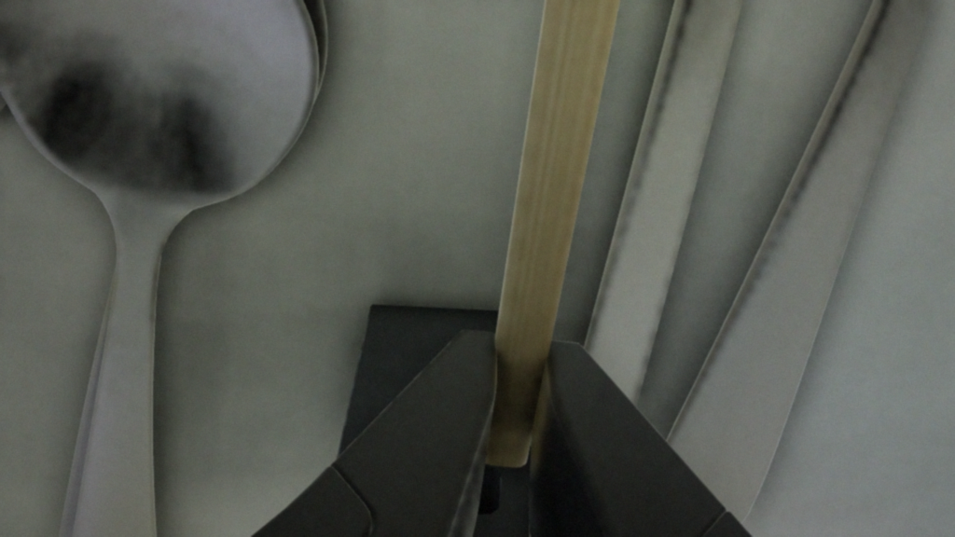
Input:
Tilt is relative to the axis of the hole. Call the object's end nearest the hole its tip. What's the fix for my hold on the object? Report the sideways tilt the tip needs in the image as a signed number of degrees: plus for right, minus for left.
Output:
4°

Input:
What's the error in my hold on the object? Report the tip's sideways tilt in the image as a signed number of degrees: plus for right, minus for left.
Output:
-4°

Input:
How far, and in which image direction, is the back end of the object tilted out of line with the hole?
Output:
4° to the right

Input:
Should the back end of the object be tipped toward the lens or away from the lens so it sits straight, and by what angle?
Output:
Away from the lens, 7°

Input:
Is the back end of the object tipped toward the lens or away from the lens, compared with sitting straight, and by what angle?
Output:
Toward the lens, 7°

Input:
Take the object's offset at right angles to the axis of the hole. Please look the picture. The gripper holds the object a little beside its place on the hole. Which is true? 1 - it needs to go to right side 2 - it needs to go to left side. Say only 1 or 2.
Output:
2
